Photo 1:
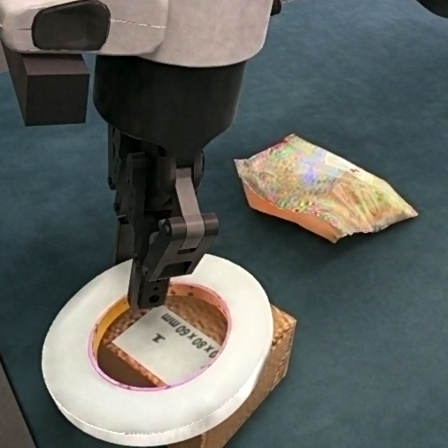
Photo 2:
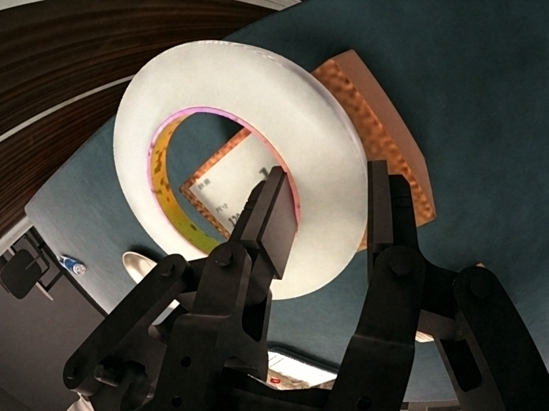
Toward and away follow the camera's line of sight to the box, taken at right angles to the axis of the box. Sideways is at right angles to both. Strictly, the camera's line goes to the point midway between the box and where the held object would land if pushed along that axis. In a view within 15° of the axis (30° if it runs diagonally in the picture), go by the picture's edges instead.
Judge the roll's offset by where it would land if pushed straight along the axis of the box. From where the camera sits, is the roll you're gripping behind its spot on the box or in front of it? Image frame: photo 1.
In front

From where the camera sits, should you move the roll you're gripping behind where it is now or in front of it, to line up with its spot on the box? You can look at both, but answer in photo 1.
Behind

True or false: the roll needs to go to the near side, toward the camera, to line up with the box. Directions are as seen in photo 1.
False

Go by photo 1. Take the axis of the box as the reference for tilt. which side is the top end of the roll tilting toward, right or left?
left

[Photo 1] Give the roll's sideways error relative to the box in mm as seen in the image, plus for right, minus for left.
-10 mm
